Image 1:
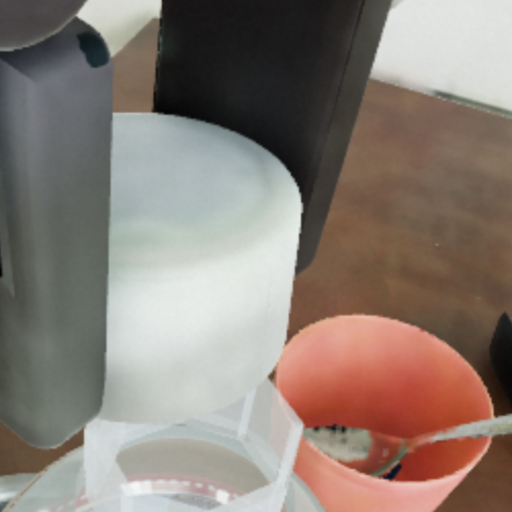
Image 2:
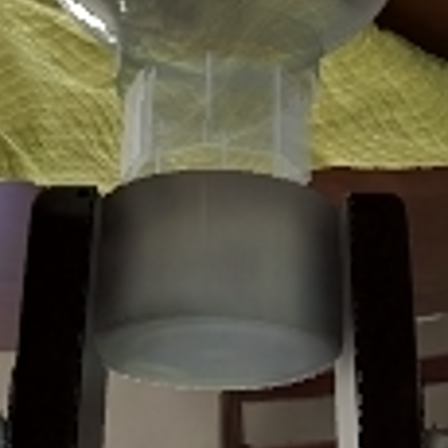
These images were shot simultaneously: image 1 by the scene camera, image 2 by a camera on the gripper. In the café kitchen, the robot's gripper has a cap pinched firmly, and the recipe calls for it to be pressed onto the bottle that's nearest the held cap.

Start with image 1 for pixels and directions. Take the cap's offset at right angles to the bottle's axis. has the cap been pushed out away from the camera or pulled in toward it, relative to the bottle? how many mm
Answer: pushed out away from the camera, 6.0 mm
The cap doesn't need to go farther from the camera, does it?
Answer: No, it doesn't.
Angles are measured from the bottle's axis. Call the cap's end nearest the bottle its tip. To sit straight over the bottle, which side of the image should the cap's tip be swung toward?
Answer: Left
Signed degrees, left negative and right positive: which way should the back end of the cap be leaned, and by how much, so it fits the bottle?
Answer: +4°
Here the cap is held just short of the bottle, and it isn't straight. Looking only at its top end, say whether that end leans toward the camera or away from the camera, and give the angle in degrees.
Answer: Away from the camera, 3°
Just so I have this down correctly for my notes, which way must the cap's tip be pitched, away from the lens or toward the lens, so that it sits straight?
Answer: Away
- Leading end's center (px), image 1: [146, 321]
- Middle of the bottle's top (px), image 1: [197, 427]
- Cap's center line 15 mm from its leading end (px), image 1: [144, 196]
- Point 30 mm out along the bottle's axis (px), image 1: [232, 200]
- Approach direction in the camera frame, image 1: [-0.15, 0.65, 0.74]
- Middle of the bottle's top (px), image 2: [214, 181]
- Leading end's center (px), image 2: [215, 225]
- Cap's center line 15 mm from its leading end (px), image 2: [213, 343]
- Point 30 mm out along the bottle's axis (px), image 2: [209, 406]
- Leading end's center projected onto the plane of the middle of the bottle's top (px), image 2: [217, 153]
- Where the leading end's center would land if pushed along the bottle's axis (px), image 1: [142, 381]
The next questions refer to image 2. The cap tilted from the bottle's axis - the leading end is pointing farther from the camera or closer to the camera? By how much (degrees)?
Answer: Farther, 5°
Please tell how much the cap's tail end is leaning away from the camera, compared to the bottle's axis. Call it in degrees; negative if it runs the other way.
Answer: -5
